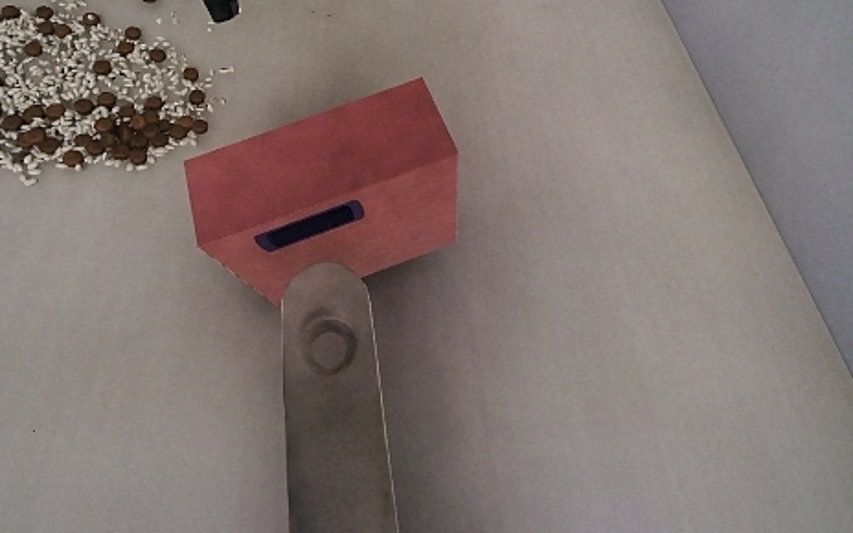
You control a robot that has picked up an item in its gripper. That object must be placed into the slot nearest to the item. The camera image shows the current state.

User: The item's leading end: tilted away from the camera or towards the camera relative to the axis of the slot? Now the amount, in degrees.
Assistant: 1.3° away
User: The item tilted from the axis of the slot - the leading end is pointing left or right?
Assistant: right
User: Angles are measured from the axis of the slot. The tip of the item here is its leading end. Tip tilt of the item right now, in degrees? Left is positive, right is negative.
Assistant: -10.8°
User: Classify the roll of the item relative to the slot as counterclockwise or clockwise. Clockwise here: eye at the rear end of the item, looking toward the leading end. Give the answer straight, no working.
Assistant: clockwise
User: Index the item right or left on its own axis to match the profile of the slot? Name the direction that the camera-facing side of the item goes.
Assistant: left
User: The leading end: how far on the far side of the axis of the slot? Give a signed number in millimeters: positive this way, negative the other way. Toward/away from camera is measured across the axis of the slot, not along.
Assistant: 0
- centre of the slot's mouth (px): (311, 226)
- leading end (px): (323, 265)
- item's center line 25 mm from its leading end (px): (330, 355)
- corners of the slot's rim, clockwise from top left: (263, 235), (349, 203), (356, 218), (275, 248)
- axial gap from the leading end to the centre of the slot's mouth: 13 mm
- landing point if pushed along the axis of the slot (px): (311, 226)
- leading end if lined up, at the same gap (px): (322, 265)
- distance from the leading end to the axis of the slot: 0 mm
